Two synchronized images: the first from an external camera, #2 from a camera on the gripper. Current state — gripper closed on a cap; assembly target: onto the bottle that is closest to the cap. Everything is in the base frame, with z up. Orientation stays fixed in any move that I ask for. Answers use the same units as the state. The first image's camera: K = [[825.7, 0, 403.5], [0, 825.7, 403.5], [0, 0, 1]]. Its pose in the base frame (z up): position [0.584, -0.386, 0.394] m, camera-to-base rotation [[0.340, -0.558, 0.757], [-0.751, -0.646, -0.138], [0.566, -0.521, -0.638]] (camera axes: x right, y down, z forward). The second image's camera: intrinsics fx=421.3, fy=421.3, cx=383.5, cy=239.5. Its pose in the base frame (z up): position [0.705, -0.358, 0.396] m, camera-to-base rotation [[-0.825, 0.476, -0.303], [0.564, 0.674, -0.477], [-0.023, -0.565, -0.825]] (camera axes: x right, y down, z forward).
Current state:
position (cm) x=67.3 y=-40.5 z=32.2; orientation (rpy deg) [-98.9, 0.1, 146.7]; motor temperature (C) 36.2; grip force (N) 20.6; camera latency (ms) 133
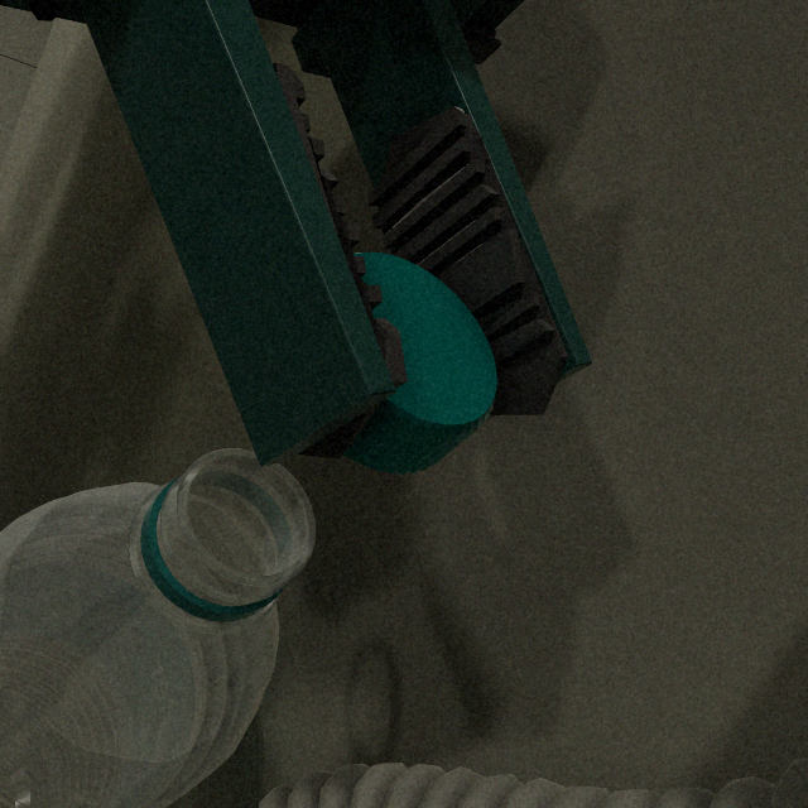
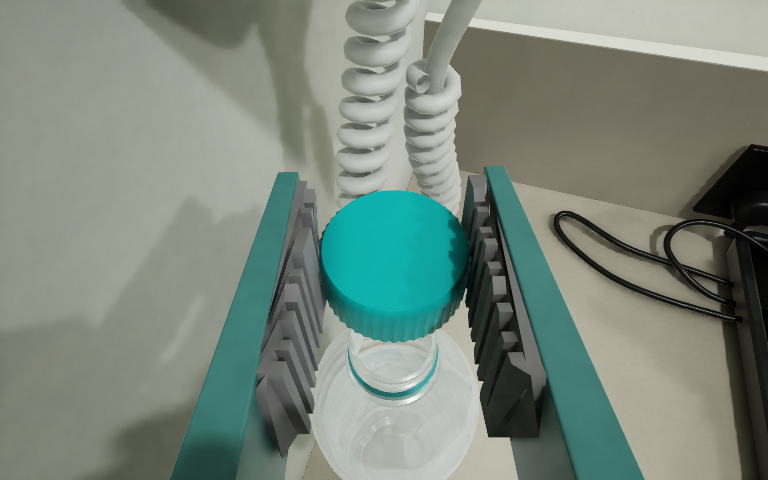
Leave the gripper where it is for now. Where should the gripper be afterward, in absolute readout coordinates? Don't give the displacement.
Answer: x=67.3 y=-40.5 z=32.2
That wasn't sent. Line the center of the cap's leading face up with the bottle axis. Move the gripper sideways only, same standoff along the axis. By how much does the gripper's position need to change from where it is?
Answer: x=-0.1 y=-0.2 z=0.0
